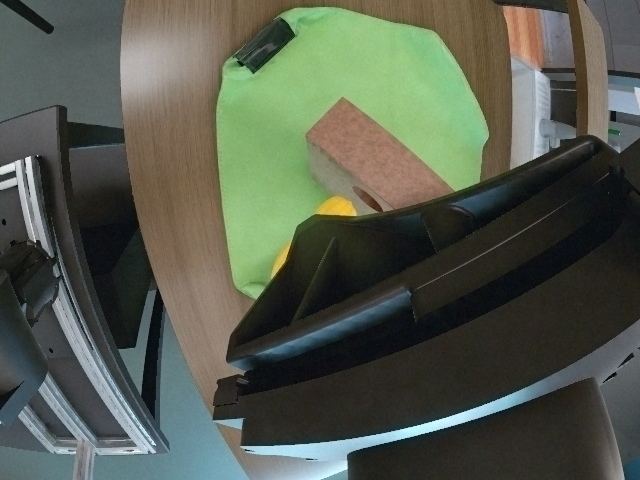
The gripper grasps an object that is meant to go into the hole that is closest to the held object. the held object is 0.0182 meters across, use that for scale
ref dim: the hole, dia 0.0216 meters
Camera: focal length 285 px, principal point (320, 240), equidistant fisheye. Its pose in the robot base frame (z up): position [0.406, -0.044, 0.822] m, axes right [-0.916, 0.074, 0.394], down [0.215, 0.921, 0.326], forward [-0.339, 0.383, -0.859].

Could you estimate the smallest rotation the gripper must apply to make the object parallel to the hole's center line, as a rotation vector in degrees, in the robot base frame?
[3, -4, 0]

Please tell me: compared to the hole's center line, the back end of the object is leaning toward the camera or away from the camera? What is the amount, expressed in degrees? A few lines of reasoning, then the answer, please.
If it were straight, the object would be seen about 79° from end-on
It's seen about 83° from end-on
Its back end leans 83 - 79 = 4° away from the camera, so its leading end points toward the camera
Final answer: away, 4°

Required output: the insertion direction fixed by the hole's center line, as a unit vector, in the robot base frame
[-0.76, -0.64, 0.00]

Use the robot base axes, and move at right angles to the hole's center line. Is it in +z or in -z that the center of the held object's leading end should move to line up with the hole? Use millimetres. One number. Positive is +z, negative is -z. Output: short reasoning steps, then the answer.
Move right ≈ 6.0 mm, along [-0.55, 0.65, 0.52]
Move away from the camera ≈ 12.0 mm, along [-0.34, 0.40, -0.85]
z: 6.0 × 0.52 + 12.0 × -0.85 = -7.1 mm
Final answer: -7.1

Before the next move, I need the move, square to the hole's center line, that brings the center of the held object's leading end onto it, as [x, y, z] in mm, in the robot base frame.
[-7.3, 8.7, -7.1]

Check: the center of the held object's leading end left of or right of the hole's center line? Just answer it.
left

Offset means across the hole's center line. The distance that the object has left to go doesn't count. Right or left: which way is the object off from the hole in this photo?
It's off to the left.

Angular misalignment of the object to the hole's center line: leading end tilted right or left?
right
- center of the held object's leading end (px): (350, 201)
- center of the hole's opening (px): (367, 199)
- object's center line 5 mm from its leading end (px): (343, 208)
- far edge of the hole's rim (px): (364, 202)
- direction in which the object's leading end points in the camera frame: [0.69, -0.72, -0.06]
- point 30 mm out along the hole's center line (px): (331, 242)

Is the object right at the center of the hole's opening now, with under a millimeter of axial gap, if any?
no
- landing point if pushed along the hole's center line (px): (362, 187)
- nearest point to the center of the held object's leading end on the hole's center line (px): (356, 211)
